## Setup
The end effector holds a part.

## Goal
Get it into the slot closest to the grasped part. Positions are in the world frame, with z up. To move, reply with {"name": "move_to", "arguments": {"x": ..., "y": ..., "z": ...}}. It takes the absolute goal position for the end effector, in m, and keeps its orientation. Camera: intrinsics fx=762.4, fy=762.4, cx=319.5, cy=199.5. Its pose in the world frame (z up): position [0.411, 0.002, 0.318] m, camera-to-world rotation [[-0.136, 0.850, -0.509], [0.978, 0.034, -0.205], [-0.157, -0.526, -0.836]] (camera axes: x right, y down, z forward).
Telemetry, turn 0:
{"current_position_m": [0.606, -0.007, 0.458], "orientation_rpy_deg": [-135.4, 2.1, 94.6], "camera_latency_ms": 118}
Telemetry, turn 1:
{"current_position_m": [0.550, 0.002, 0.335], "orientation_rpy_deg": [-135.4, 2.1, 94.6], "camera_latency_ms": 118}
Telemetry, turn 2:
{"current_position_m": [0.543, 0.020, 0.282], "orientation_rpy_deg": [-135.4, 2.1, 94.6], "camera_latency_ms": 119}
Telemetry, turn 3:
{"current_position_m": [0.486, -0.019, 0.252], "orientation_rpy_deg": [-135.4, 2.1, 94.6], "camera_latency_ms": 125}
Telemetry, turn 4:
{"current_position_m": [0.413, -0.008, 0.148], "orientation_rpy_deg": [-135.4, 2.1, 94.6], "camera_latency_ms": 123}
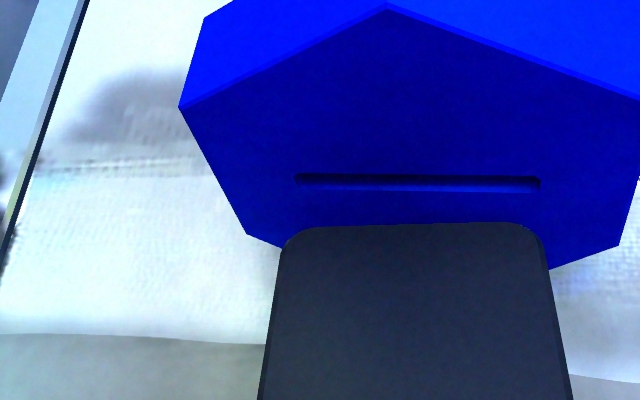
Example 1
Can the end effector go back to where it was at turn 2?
{"name": "move_to", "arguments": {"x": 0.543, "y": 0.020, "z": 0.282}}
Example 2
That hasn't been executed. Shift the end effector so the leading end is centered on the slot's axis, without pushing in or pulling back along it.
{"name": "move_to", "arguments": {"x": 0.413, "y": -0.008, "z": 0.148}}
